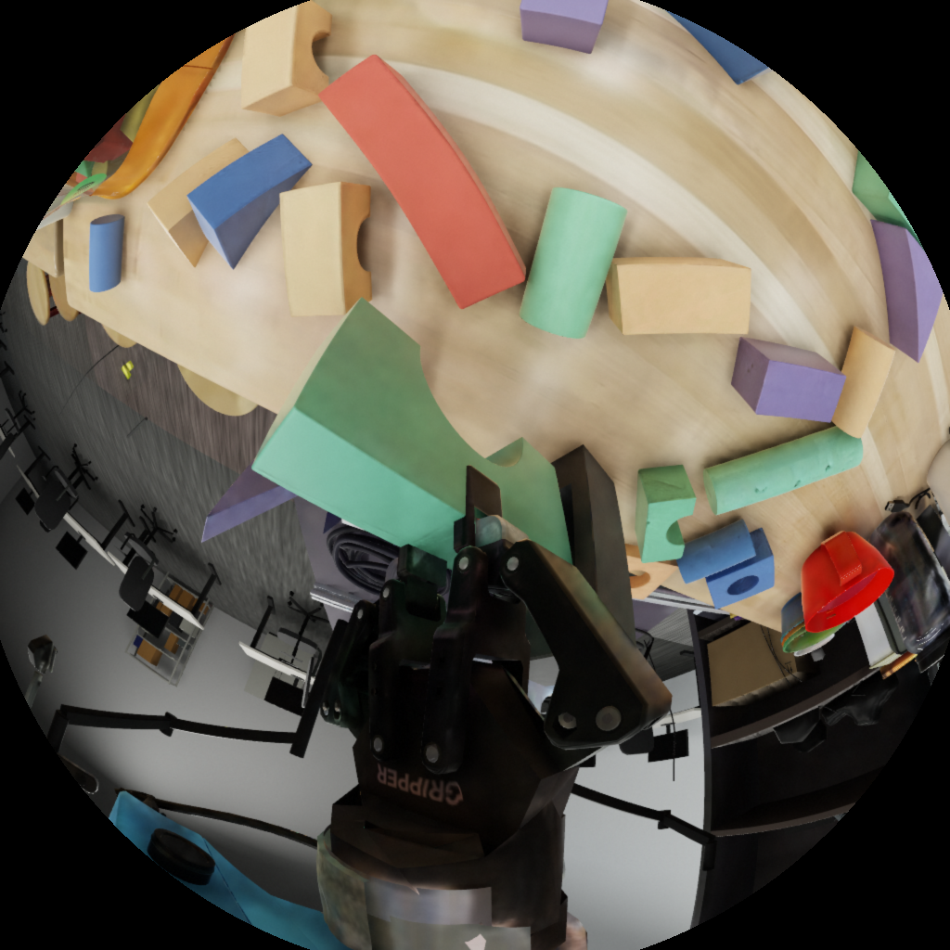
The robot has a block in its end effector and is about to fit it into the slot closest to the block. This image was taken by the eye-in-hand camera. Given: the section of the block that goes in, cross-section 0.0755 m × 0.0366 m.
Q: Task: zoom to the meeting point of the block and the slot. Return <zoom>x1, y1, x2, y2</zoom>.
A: <zoom>250, 270, 640, 660</zoom>
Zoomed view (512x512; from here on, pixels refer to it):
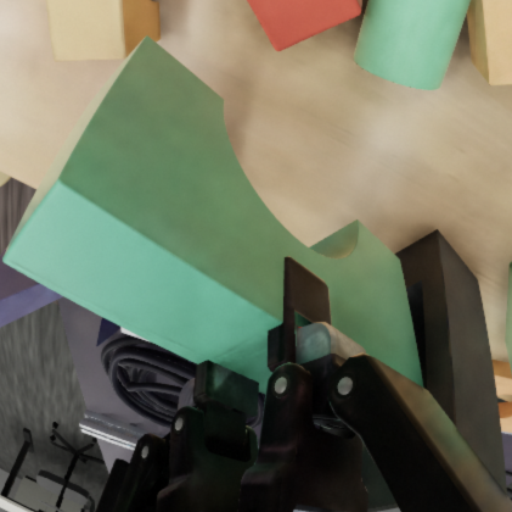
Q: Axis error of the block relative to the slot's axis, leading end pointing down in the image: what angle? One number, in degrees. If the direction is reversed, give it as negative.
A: -5
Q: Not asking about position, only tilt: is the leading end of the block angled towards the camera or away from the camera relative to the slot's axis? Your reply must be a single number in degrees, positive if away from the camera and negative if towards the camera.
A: 14
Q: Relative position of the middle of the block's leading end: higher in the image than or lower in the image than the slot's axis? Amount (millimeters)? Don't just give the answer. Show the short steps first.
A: Leading end at [379, 340], slot at [391, 352]
Gap along the axis ≈ 10.0 mm
Pushed straight in, it lands at [391, 352]
Its miss has a component of 0.7 px up in the image
Scale that way ≈ 2.15 px/mm
Offset = 0.7 / 2.15 = 0.3 mm
Final answer: 0.3 mm higher
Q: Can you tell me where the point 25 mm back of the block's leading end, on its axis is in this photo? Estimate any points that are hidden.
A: [347, 318]
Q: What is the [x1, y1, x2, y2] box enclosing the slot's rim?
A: [353, 279, 427, 434]
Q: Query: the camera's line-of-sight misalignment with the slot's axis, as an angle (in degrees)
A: 51
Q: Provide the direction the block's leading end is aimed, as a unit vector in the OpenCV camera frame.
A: [0.66, 0.47, 0.59]
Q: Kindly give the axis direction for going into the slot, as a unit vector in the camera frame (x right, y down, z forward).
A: [0.69, 0.61, 0.39]
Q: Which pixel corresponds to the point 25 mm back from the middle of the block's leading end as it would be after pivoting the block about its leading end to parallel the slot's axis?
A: [344, 309]
